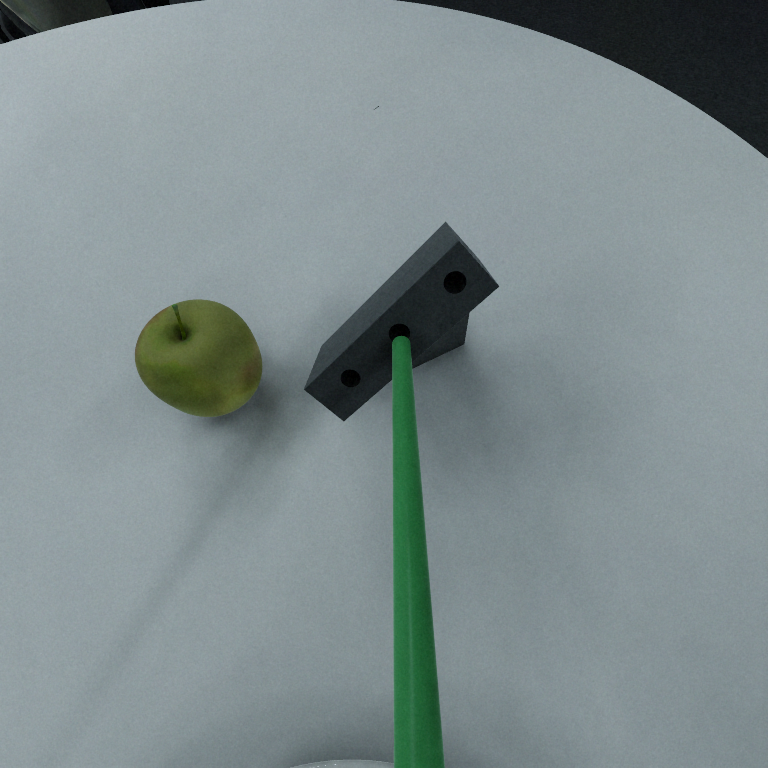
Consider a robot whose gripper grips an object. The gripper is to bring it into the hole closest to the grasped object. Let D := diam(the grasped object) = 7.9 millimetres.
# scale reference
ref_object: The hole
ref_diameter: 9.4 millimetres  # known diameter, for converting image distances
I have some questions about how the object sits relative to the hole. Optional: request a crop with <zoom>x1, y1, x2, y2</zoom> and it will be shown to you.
<zoom>340, 290, 440, 390</zoom>
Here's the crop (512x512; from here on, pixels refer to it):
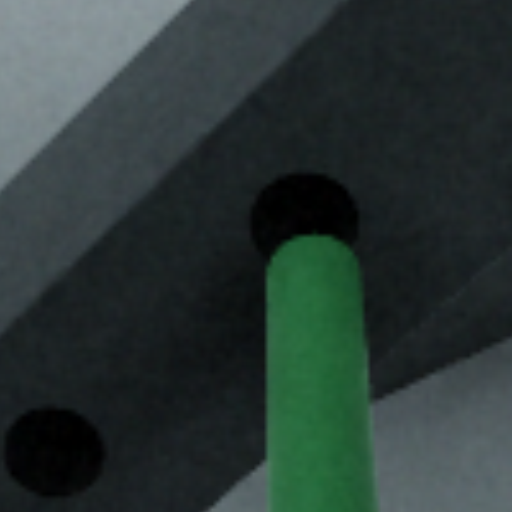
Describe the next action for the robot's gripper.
Swing the object's back end 4° towards the camera, pivoting on its leading end. Move the object 0.8 mm left and 2.7 mm towards the camera. Then slide it straight in.
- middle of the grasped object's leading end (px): (313, 276)
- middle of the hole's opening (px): (304, 223)
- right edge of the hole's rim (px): (359, 222)
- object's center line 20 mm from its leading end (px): (318, 399)
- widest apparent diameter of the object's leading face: 94 px
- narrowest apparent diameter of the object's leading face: 82 px
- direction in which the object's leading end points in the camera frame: [0.01, -0.55, 0.83]
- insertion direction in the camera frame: [0.03, -0.49, 0.87]
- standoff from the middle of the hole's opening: 5.2 mm
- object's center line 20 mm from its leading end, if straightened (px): (314, 382)
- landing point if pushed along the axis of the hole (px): (313, 252)
